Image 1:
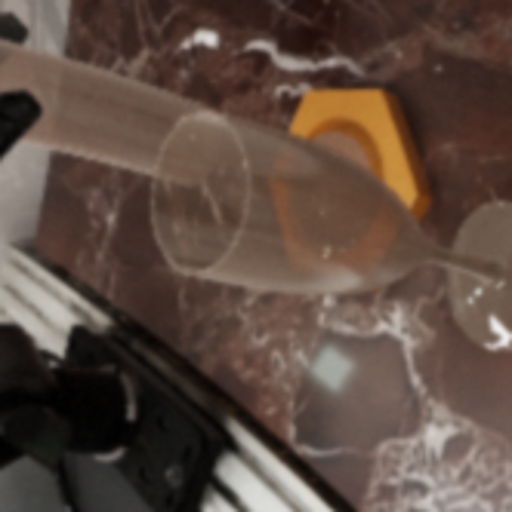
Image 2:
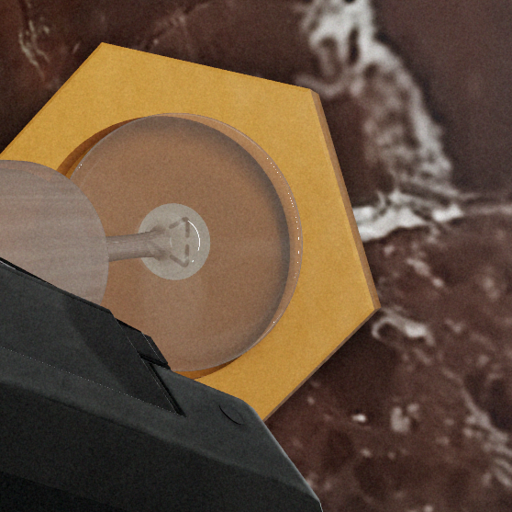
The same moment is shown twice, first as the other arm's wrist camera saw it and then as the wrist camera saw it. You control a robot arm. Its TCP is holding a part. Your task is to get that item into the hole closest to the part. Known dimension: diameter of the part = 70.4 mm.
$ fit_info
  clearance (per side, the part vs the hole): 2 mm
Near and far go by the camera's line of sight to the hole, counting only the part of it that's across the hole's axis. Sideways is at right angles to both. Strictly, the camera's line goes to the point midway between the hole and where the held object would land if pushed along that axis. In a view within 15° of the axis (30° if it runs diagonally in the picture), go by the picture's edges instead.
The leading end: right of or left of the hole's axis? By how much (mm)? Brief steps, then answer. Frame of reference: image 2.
Leading end at [175, 241], hole at [156, 248]
Gap along the axis ≈ 5.5 mm
Pushed straight in, it lands at [180, 241]
Its miss has a component of 24.3 px right
Scale that way ≈ 3.49 px/mm
Offset = 24.3 / 3.49 = 7.0 mm
Final answer: 7.0 mm right
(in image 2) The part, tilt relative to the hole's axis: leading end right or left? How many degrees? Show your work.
Leading end at [175, 241]
50 mm back along its center line: [110, 249]
If it were straight, that would be at [122, 241]
The difference has a component of 12.7 px left
At about 3.96 px/mm, that's 12.7 / 3.96 = 3.2 mm
Its rear end leans asin(3.2 / 50) = 4° that way, so its leading end points right
Final answer: 4° right
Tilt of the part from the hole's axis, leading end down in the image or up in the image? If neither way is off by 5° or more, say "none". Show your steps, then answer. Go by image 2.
Leading end at [175, 241]
50 mm back along its center line: [110, 249]
If it were straight, that would be at [122, 241]
The difference has a component of 7.3 px down in the image
At about 4.16 px/mm, that's 7.3 / 4.16 = 1.8 mm
Its rear end leans asin(1.8 / 50) = 2° that way, so its leading end points up in the image
Final answer: none
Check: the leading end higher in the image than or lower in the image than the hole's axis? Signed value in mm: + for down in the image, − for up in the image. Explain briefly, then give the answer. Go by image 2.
Leading end at [175, 241], hole at [156, 248]
Gap along the axis ≈ 5.5 mm
Pushed straight in, it lands at [180, 241]
Its miss has a component of 7.6 px up in the image
Scale that way ≈ 3.61 px/mm
Offset = 7.6 / 3.61 = 2.1 mm
Final answer: -2.1
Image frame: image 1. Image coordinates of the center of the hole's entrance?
[335, 183]
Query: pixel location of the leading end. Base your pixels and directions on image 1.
[329, 194]
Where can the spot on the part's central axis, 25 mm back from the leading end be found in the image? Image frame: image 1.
[300, 183]
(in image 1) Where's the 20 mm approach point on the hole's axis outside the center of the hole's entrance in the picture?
[314, 176]
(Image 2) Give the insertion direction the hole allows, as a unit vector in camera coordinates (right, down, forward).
[0.37, 0.08, 0.93]
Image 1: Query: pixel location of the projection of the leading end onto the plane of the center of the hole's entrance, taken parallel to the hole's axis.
[335, 196]
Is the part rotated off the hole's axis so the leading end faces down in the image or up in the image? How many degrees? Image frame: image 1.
4° down
